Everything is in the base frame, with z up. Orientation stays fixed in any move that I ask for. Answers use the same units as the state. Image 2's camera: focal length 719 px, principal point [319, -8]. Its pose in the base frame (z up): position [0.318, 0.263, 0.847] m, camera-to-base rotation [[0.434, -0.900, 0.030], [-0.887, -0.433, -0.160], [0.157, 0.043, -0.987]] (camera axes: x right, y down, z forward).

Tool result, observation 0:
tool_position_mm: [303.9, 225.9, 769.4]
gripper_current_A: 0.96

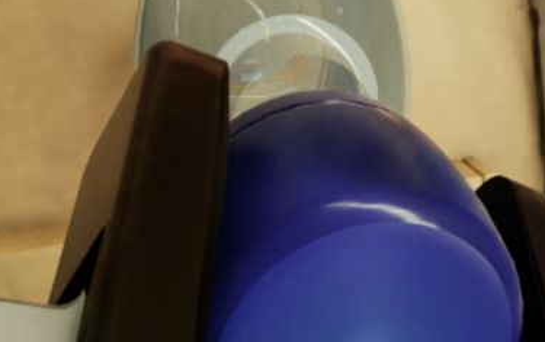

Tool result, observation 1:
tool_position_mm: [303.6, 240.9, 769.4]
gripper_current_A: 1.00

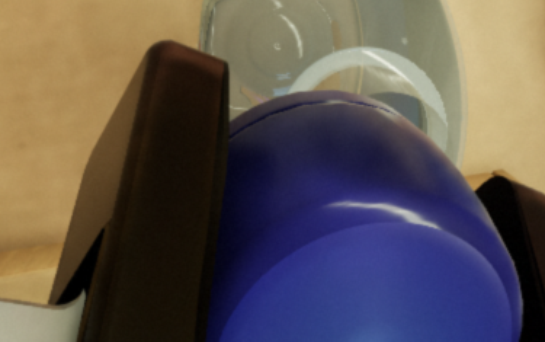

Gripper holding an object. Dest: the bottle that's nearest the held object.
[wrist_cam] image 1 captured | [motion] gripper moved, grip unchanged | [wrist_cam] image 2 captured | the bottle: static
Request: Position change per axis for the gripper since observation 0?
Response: [-0.3, 15.0, 0.0]

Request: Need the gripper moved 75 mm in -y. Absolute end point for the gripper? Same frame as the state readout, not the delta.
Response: [303.6, 165.9, 769.4]

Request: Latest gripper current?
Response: 1.00 A
